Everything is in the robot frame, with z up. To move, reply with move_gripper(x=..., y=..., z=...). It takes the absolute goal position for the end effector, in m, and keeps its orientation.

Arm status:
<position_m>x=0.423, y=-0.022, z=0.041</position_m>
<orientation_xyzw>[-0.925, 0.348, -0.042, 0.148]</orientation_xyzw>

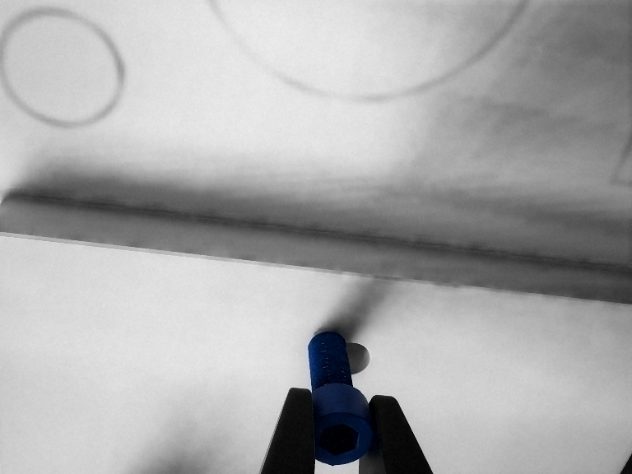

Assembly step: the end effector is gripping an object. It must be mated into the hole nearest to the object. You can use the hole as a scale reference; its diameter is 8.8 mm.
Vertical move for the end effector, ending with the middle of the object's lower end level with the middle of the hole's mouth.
move_gripper(x=0.423, y=-0.022, z=0.040)
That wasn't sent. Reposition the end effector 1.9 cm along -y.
move_gripper(x=0.423, y=-0.041, z=0.041)
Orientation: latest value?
[-0.925, 0.348, -0.042, 0.148]
